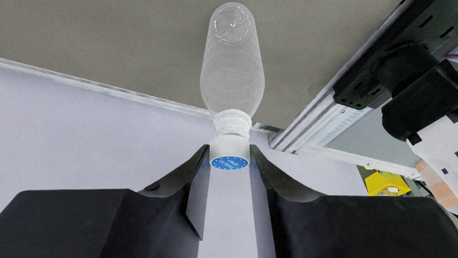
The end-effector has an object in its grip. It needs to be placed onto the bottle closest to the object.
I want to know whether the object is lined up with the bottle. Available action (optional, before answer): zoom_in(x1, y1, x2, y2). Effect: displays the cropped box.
zoom_in(190, 90, 290, 190)
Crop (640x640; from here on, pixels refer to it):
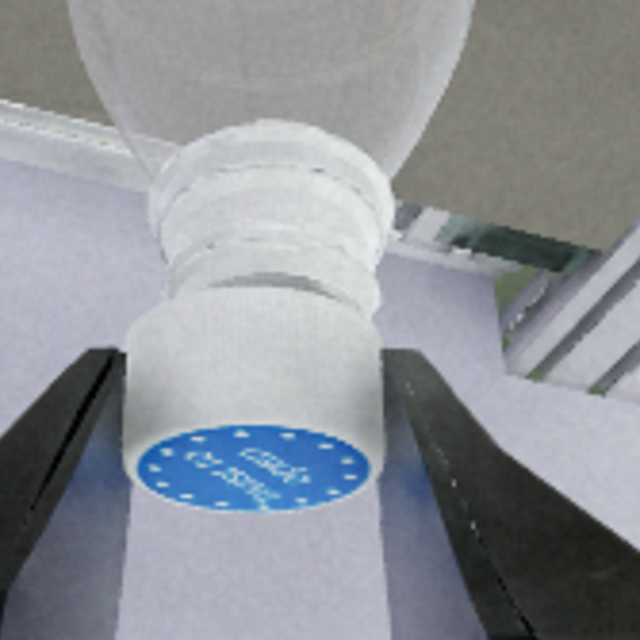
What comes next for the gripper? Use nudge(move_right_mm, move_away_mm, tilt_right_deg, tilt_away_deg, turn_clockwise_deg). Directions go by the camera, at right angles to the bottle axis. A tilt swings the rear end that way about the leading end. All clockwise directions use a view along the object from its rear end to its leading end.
nudge(2.0, 2.7, -1, -8, 0)
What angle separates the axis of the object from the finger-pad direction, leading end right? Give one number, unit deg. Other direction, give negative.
0
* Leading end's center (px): (253, 348)
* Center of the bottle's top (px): (270, 337)
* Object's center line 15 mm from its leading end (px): (253, 468)
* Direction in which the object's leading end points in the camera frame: [0.01, -0.85, 0.52]
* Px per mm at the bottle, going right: 8.2
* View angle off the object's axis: 63 deg
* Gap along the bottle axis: 3.6 mm
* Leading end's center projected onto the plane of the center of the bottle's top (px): (254, 324)
